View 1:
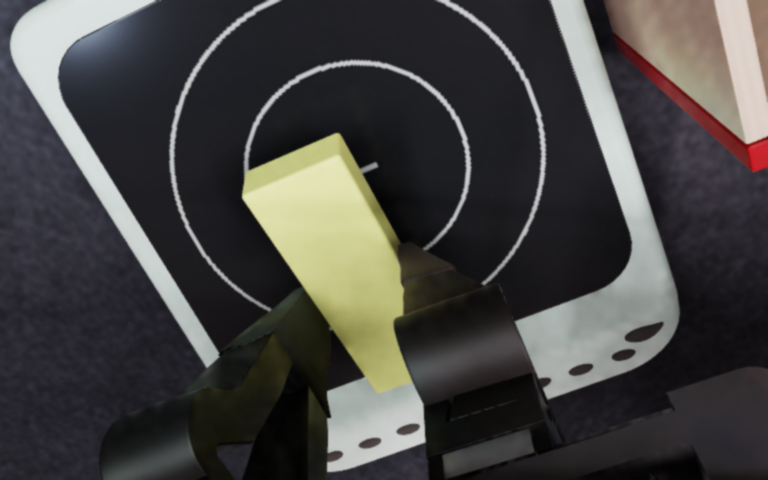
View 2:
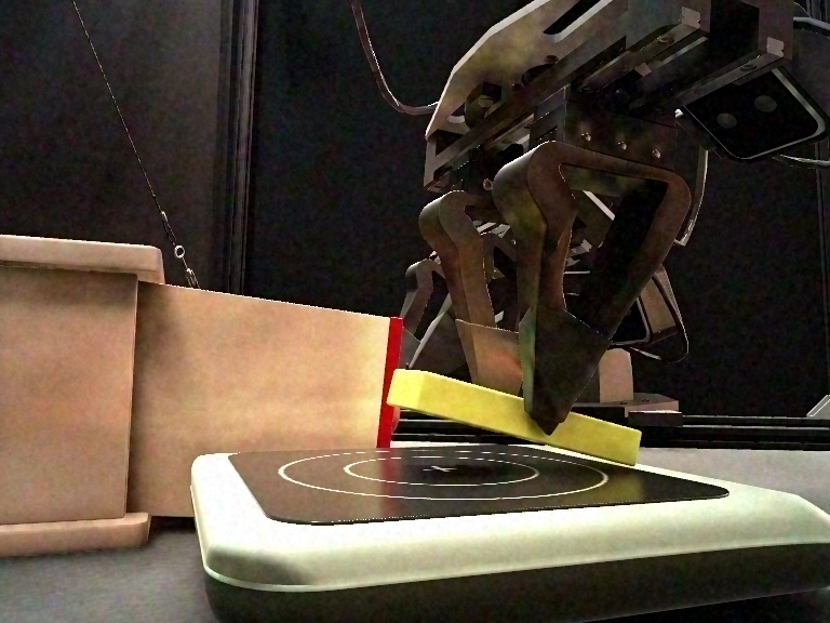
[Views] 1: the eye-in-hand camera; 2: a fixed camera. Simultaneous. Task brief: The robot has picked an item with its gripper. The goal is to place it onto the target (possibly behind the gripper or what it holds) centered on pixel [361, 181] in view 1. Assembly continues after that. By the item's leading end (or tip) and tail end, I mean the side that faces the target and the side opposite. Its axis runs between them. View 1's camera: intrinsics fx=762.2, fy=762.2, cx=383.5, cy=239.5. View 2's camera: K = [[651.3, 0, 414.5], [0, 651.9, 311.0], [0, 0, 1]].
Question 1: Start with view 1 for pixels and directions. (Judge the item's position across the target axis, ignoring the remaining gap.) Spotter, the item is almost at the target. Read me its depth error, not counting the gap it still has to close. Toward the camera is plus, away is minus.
-20 mm

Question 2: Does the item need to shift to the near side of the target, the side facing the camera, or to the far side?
near

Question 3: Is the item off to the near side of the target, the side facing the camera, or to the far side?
far

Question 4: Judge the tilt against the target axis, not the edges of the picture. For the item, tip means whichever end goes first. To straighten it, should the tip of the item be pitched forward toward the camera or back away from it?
The tip should be pitched back away from the camera.

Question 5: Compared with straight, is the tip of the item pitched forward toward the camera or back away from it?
The tip is pitched forward toward the camera.

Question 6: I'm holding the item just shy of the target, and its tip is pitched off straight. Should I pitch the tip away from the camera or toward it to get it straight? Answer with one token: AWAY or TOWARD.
AWAY

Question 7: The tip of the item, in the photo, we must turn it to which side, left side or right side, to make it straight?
right
